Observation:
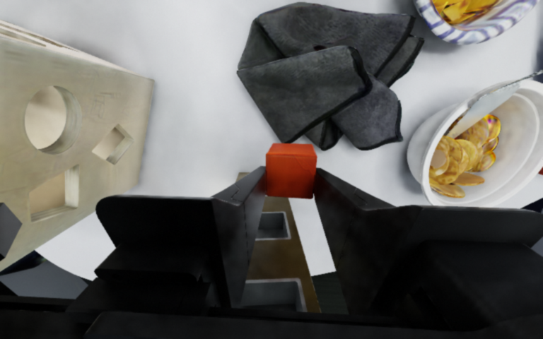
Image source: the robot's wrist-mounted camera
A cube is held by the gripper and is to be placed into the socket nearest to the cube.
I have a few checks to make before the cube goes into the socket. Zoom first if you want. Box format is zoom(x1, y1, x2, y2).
zoom(230, 130, 380, 280)
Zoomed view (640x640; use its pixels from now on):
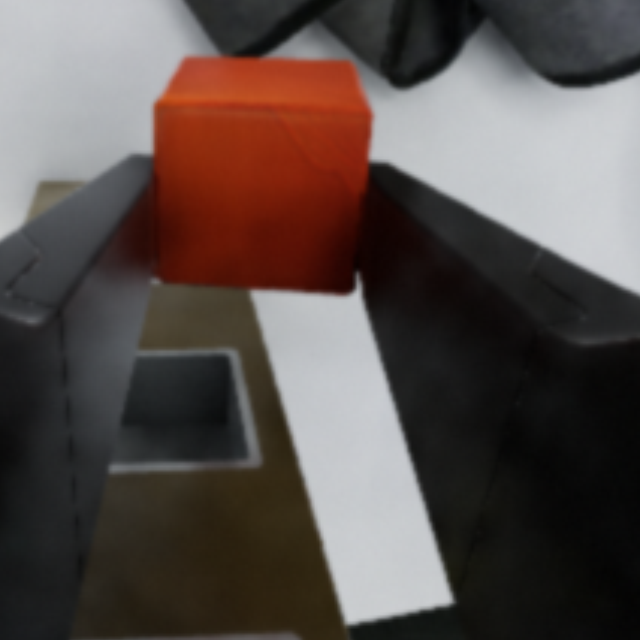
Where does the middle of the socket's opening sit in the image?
(153, 403)
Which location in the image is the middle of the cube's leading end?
(256, 247)
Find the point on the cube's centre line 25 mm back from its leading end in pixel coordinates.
(262, 102)
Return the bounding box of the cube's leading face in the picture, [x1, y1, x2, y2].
[154, 207, 355, 299]
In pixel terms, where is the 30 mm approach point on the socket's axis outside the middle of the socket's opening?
(152, 255)
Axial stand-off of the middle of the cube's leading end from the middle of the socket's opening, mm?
32.3 mm
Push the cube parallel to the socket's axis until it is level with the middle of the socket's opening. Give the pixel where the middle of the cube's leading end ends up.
(249, 409)
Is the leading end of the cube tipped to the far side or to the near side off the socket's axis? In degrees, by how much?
far side, 2°
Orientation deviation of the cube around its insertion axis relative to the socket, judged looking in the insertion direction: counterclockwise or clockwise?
clockwise
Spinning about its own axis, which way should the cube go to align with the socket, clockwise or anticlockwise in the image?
It should go anticlockwise.
